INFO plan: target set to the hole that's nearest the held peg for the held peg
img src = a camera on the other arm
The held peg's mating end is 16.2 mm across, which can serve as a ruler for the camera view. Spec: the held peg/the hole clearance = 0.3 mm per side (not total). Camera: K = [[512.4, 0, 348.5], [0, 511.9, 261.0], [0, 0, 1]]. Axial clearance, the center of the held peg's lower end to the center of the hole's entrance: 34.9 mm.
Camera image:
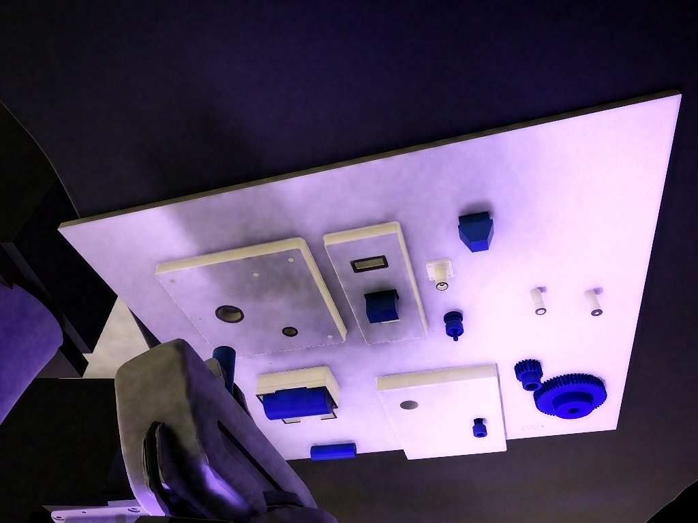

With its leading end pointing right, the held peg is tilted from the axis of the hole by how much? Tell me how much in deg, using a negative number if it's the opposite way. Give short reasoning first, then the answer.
Leading end at (224, 352)
10 mm back along its center line: (223, 363)
If it were straight, that would be at (221, 364)
The difference has a component of 1.4 px right
At about 1.45 px/mm, that's 1.4 / 1.45 = 1.0 mm
Its rear end leans asin(1.0 / 10) = 6° that way, so its leading end points left
Final answer: -6
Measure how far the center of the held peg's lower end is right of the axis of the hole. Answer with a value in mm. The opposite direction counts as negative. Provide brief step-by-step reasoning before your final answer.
Leading end at (224, 352), hole at (229, 314)
Gap along the axis ≈ 34.9 mm
Pushed straight in, it lands at (233, 314)
Its miss has a component of 3.6 px right
Scale that way ≈ 1.33 px/mm
Offset = 3.6 / 1.33 = 2.7 mm
Final answer: 2.7
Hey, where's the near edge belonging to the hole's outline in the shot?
(231, 307)
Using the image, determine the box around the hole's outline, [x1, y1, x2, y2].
[218, 307, 240, 321]
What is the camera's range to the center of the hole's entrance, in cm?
40.5 cm
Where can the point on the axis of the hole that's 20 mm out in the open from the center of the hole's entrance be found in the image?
(224, 335)
